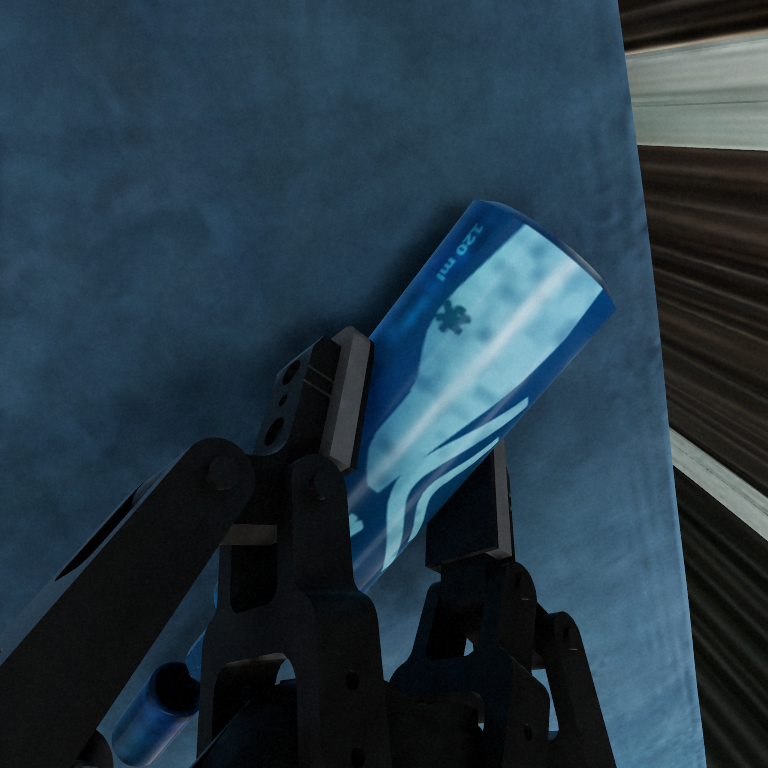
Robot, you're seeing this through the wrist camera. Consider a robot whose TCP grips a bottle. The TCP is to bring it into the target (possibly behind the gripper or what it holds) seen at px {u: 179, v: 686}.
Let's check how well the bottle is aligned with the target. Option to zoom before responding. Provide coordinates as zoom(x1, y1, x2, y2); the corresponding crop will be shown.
zoom(110, 618, 260, 768)
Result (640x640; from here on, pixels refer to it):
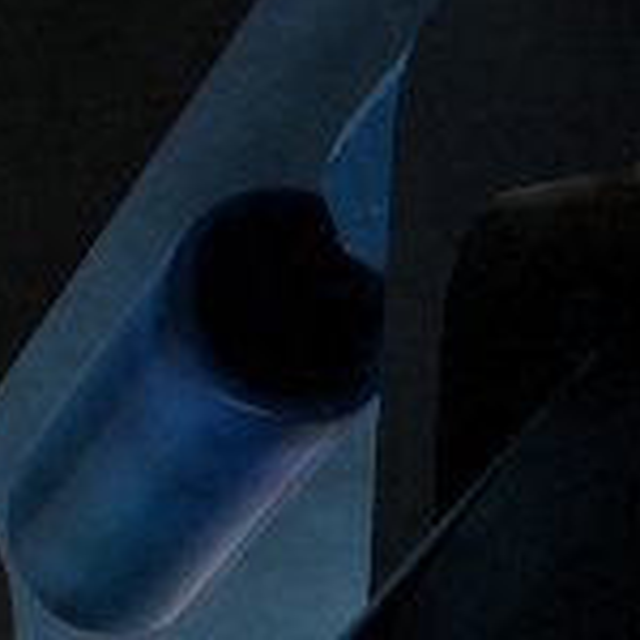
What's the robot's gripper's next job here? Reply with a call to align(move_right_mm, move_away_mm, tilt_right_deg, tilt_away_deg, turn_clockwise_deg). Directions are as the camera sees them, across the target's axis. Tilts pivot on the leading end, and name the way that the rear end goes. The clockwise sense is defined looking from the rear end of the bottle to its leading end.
align(-2.1, 1.9, -1, 0, 0)
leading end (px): (410, 198)
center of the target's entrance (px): (296, 293)
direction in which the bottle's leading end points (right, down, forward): [-0.61, 0.77, 0.20]
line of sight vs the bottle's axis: 46°
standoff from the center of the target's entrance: 14 mm
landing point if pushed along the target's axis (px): (304, 331)
